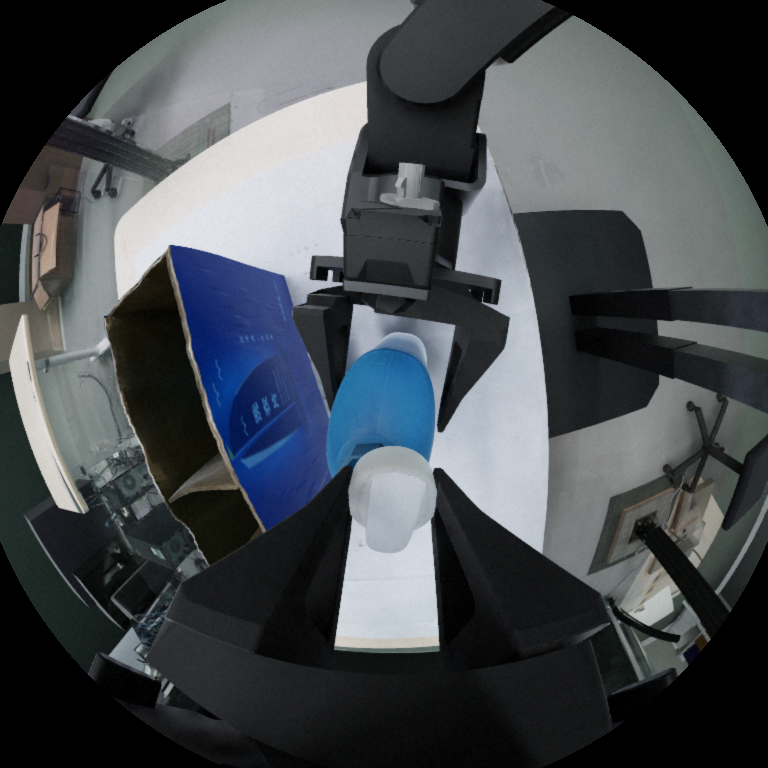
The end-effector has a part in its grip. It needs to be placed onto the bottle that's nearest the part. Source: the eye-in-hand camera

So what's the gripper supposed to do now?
Swing the part's rear end 5.2° left and 3.0° towards the camera, pivoting on its leading end. Move the part 9.2 mm left and 4.9 mm away from the camera. Then slide it straight on.
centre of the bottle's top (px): (368, 482)
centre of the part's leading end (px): (392, 480)
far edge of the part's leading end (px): (384, 509)
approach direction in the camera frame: [0.11, -0.23, 0.97]
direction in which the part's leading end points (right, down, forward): [0.03, -0.30, 0.95]
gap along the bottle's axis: 2.4 mm
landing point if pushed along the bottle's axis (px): (393, 477)
